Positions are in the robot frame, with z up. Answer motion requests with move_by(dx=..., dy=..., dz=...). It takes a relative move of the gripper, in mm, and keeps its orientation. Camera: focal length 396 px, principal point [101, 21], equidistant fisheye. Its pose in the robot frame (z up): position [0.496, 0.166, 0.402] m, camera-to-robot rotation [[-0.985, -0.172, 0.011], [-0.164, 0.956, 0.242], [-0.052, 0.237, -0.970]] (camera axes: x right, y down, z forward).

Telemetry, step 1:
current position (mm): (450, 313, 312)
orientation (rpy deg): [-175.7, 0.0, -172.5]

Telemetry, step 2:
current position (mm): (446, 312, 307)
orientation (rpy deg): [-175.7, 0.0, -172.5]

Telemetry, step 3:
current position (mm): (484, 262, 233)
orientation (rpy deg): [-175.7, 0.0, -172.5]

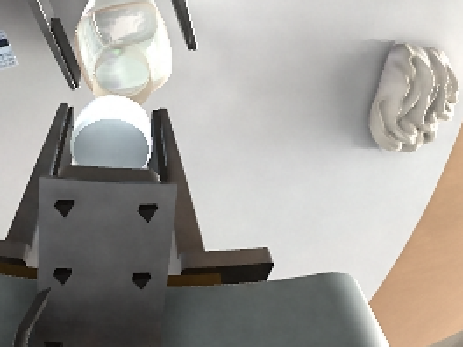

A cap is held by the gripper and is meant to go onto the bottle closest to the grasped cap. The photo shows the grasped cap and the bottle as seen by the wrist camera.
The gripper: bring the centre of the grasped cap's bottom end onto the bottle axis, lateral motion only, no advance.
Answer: move_by(dx=-2, dy=-14, dz=0)
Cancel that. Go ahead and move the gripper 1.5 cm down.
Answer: move_by(dx=0, dy=0, dz=-15)
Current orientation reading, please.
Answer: [-175.7, 0.0, -172.5]
